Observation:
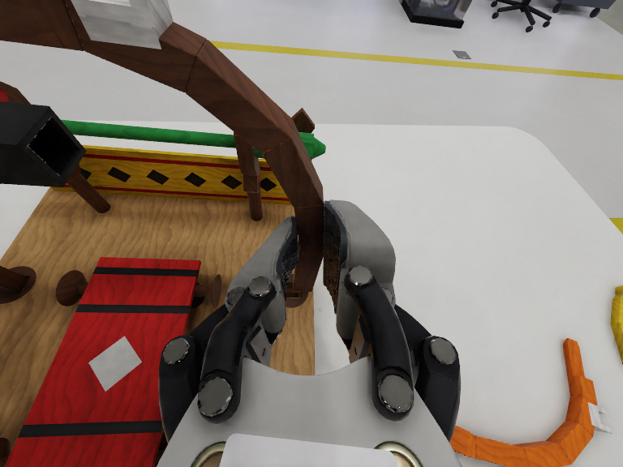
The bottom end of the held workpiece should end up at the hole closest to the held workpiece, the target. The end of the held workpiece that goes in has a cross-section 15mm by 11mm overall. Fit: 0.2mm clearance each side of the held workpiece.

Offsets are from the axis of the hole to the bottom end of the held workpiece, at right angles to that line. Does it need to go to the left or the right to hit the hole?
left
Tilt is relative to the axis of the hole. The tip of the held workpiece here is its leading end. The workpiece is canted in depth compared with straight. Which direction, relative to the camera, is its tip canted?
Toward the camera
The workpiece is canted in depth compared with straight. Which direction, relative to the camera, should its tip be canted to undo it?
Away from the camera
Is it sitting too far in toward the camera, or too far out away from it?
Too far out away from it
